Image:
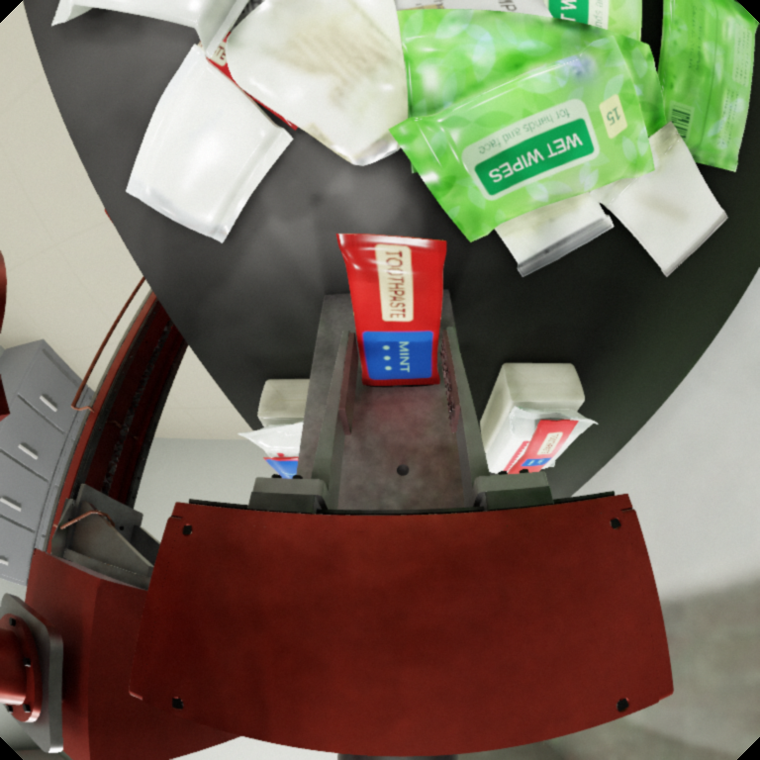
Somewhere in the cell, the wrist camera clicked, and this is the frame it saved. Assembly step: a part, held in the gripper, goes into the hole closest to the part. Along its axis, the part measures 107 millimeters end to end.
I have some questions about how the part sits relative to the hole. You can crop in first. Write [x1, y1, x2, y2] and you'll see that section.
[280, 190, 540, 450]
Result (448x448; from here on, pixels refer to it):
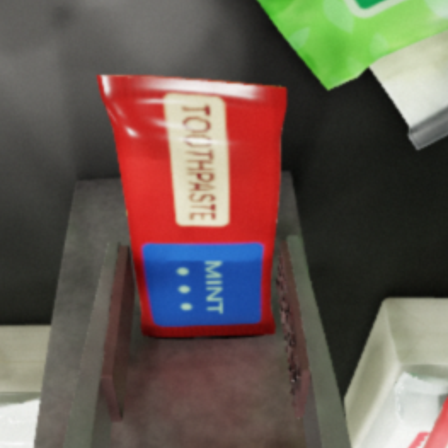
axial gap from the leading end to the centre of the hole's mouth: 1.5 mm
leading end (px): (208, 335)
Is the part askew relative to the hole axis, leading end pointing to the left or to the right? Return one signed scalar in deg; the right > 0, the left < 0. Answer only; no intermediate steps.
1
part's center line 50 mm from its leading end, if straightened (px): (203, 238)
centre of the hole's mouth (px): (208, 332)
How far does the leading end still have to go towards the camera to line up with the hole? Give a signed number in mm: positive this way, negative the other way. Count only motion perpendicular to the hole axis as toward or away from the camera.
-2.4
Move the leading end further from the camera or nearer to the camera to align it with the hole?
further
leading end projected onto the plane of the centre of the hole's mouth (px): (208, 337)
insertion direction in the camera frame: [0.08, 0.59, 0.81]
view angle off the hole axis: 36°
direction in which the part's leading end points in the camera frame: [0.09, 0.59, 0.80]
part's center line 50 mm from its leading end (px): (201, 237)
